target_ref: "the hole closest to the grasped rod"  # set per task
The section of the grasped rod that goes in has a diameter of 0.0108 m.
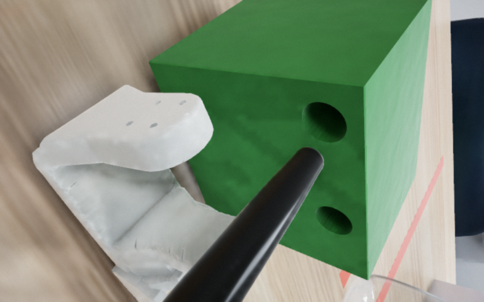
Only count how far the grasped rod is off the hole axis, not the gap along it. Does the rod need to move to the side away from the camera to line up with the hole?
Yes
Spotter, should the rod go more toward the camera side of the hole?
No
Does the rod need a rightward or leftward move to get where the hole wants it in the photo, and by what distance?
Leftward, 2.8 mm
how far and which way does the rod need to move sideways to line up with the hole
2.8 mm left
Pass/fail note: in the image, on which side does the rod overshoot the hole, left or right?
Right
